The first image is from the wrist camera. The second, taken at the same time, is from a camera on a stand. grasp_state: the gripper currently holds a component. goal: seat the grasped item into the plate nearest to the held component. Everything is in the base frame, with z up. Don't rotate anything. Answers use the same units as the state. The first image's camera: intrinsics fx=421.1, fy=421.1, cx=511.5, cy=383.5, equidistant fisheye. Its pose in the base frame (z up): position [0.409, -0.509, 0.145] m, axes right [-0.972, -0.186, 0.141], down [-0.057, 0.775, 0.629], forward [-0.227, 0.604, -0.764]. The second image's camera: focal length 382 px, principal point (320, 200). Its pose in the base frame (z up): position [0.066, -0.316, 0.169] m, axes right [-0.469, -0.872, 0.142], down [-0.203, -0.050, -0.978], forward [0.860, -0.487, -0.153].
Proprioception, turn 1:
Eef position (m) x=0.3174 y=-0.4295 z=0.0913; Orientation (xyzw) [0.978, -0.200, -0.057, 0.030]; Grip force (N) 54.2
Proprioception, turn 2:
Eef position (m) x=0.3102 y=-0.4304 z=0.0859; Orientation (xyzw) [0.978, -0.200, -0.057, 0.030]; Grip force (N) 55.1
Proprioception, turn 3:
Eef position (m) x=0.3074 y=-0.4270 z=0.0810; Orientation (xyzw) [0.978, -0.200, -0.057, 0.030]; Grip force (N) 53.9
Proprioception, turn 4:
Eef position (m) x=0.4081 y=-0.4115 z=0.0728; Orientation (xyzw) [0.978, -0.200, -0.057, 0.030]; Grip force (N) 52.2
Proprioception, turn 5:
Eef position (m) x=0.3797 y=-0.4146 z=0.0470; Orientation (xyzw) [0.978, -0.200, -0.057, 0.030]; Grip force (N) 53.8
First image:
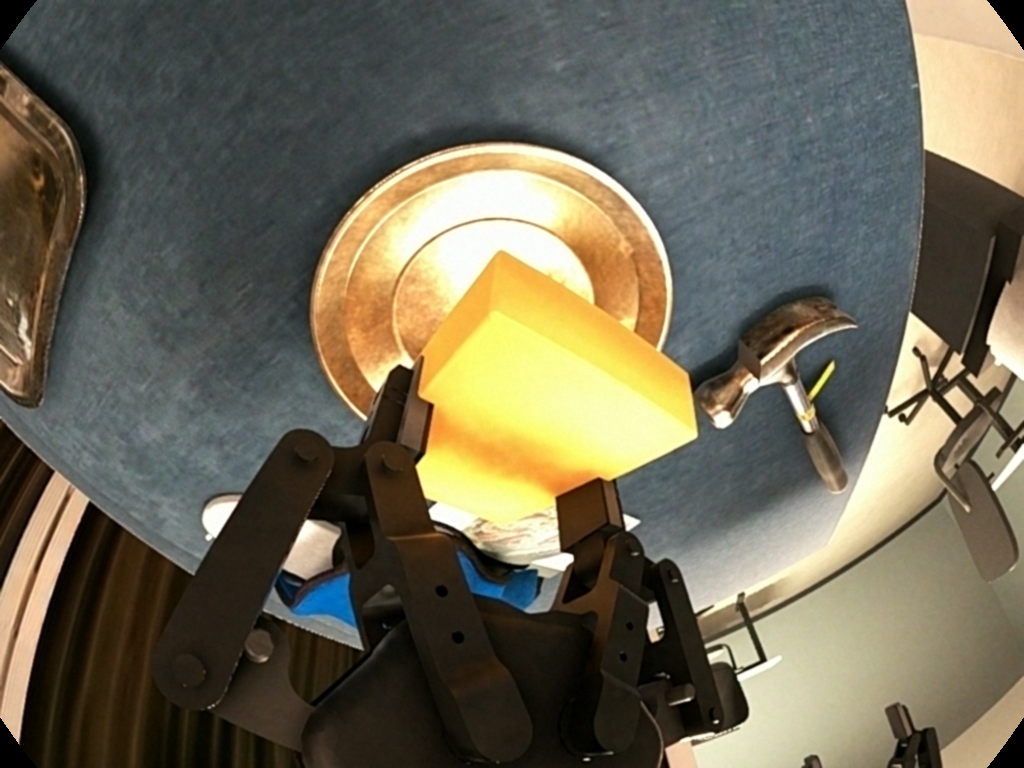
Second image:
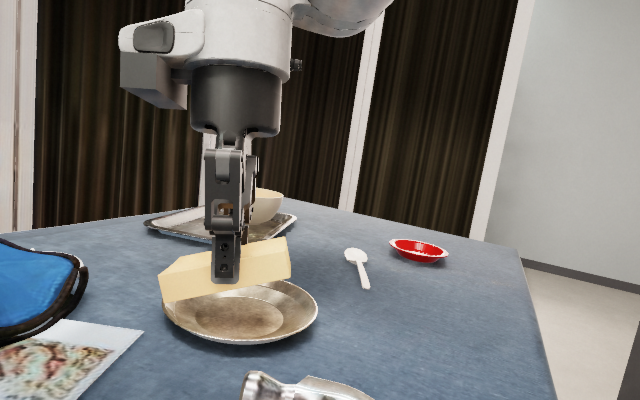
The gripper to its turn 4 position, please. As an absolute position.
x=0.4081 y=-0.4115 z=0.0728

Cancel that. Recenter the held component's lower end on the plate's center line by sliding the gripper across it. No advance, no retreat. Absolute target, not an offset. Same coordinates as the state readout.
x=0.3823 y=-0.4265 z=0.0470

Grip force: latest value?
53.8 N

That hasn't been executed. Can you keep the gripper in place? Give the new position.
x=0.3797 y=-0.4146 z=0.0470
